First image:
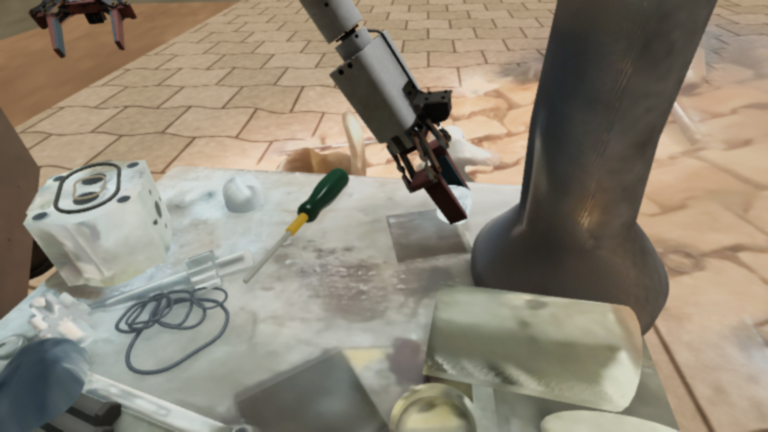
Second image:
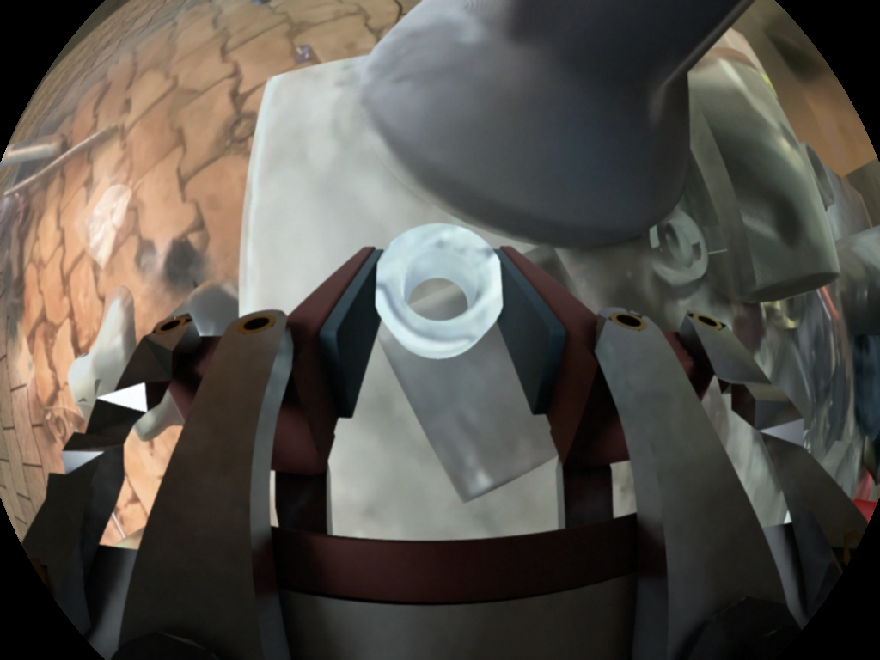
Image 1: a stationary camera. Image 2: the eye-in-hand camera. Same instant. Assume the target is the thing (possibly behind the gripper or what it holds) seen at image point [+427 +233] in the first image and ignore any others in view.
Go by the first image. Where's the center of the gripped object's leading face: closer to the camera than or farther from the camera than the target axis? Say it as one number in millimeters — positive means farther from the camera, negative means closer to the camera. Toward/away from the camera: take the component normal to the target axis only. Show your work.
The first image: leading end at (452, 213), target at (427, 233)
The second image: leading end at (437, 306), target at (514, 371)
Let g be the gap along the axis, d the offset away from the first image's camera, and s the offset to the right in the first image
s ≈ 27.8 mm
In the first image it looks 24.0 mm out along the axis: 0.76 g + 0.64 d - 0.03 s = 24.0
In the second image it looks -28.3 mm out along the axis: 0.26 g - 0.95 d - 0.2 s = -28.3
Solving: g = 10.2 mm, d = 26.7 mm
Final answer: 26.7
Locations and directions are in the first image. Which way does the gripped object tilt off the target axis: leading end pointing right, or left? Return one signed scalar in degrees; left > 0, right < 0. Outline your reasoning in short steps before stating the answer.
Leading end at (452, 213)
20 mm back along its center line: (455, 199)
If it were straight, that would be at (454, 199)
The difference has a component of 1.2 px right
At about 0.89 px/mm, that's 1.2 / 0.89 = 1.3 mm
Its rear end leans asin(1.3 / 20) = 4° that way, so its leading end points left
Final answer: 4
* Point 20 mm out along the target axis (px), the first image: (427, 219)
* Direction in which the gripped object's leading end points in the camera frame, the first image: [-0.03, 0.79, 0.62]
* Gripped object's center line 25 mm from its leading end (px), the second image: (439, 285)
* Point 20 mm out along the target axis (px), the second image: (529, 371)
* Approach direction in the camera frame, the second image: [-0.04, 0.11, 0.99]
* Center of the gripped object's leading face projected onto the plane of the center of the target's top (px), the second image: (437, 311)
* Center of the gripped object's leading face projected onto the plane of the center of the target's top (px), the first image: (452, 220)
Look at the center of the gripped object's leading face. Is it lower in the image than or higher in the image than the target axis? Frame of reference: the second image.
Higher
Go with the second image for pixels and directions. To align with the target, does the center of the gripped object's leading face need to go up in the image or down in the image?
Down
